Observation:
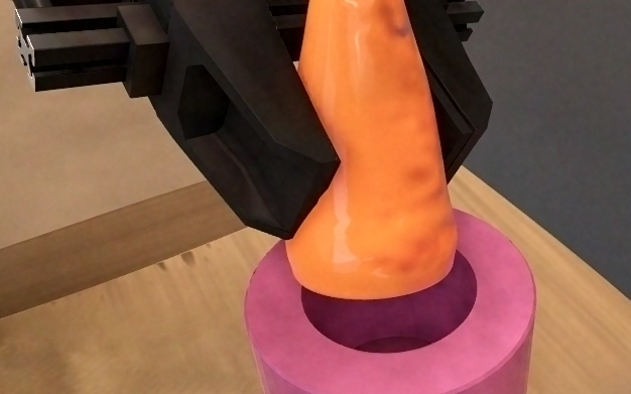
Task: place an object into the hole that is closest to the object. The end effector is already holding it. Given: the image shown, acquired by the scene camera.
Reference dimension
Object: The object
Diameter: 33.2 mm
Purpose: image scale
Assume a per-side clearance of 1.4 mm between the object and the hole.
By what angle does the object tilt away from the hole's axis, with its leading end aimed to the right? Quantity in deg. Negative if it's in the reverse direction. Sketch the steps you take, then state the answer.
Leading end at (373, 269)
30 mm back along its center line: (363, 119)
If it were straight, that would be at (361, 140)
The difference has a component of 3.7 px to the right
At about 5.66 px/mm, that's 3.7 / 5.66 = 0.7 mm
Its rear end leans asin(0.7 / 30) = 1° that way, so its leading end points to the left
Answer: -1
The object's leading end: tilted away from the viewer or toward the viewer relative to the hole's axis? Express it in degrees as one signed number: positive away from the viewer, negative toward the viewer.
-19
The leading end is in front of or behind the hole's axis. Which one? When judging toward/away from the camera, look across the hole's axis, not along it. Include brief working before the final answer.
Leading end at (373, 269), hole at (388, 285)
Gap along the axis ≈ 5.9 mm
Pushed straight in, it lands at (375, 291)
Its miss has a component of 4.2 px toward the viewer
Scale that way ≈ 3.41 px/mm
Offset = 4.2 / 3.41 = 1.2 mm
Answer: In front
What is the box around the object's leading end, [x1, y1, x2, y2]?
[293, 240, 453, 305]
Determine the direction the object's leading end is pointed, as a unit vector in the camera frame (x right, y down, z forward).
[0.06, 0.93, 0.36]
